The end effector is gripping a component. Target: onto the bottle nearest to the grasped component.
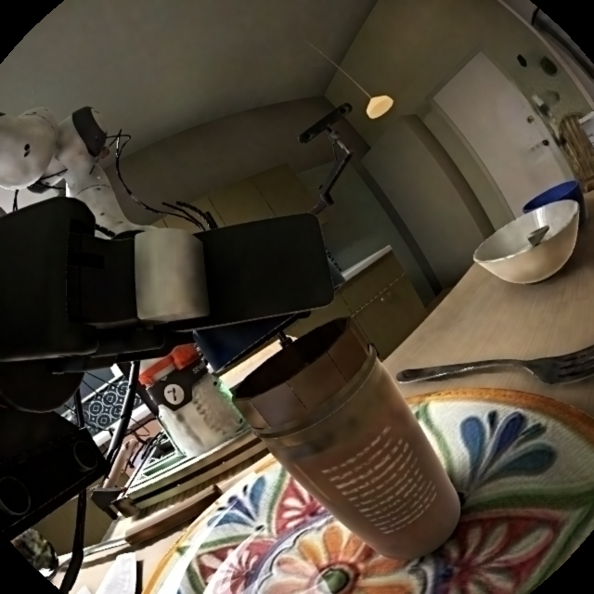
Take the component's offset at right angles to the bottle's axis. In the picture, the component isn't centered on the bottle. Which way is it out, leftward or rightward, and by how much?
Rightward, 2.9 mm

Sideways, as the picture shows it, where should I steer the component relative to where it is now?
Further left

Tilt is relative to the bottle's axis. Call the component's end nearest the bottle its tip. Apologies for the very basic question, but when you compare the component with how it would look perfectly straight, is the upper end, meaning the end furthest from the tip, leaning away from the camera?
Yes

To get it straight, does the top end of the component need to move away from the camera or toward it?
Toward

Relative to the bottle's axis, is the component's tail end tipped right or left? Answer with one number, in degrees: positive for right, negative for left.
-2

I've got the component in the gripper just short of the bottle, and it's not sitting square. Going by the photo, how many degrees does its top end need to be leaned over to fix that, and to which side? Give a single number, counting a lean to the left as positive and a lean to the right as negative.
-2°

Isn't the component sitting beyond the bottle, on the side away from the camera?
Yes

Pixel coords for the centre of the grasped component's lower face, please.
(281, 328)

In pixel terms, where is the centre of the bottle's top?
(289, 355)

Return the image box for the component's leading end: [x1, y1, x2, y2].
[215, 280, 346, 373]

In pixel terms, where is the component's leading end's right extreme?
(343, 283)

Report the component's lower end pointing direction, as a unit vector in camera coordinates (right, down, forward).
[0.58, 0.81, -0.10]

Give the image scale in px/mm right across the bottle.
3.2

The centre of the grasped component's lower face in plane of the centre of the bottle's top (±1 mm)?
No

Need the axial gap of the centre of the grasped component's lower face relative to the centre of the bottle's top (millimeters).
8.0 mm

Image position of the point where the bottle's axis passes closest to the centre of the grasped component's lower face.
(274, 334)

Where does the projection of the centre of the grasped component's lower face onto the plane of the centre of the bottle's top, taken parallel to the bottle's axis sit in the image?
(295, 348)
